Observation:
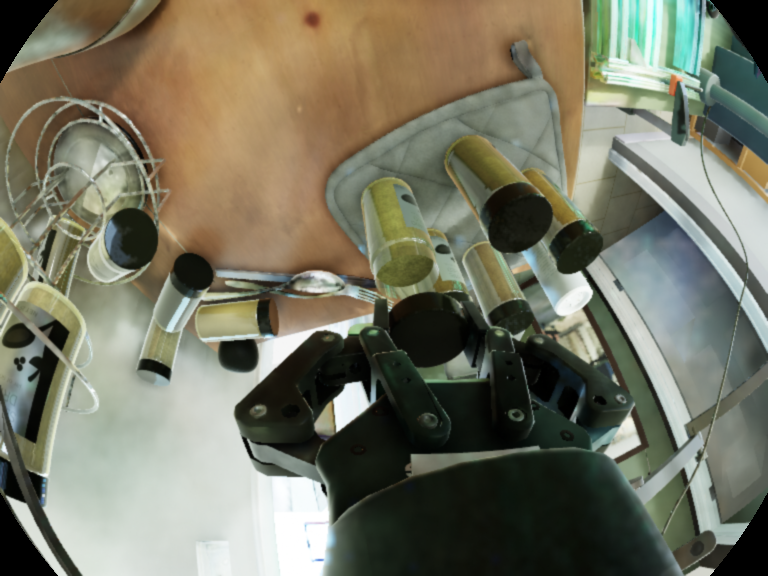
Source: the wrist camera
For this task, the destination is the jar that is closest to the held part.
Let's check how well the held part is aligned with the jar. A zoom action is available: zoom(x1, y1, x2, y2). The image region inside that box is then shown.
zoom(310, 220, 490, 400)
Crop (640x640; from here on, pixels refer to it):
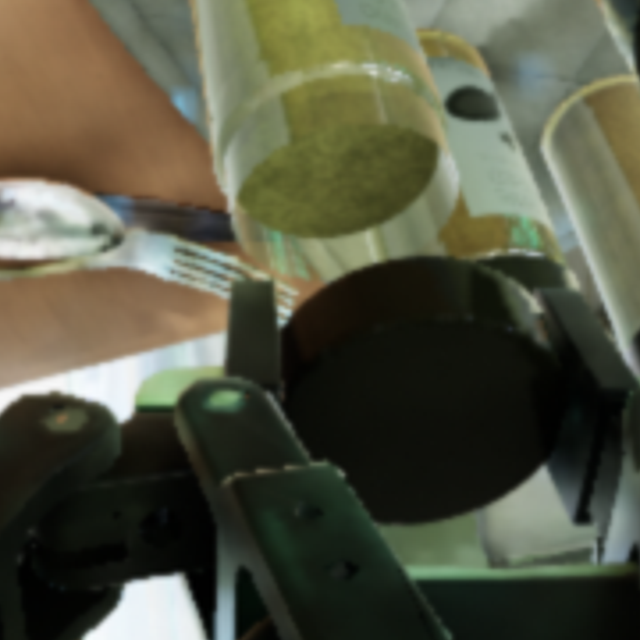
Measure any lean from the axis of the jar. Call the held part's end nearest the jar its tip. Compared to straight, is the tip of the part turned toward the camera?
No
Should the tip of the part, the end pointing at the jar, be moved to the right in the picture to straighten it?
No
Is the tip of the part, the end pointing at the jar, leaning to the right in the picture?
Yes
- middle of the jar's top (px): (337, 170)
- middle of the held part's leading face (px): (410, 369)
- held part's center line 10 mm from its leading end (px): (419, 415)
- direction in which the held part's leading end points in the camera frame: [-0.04, -0.59, 0.81]
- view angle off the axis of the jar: 48 degrees
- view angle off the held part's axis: 44 degrees
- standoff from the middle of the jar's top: 4.29 cm
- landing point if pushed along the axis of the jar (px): (358, 167)
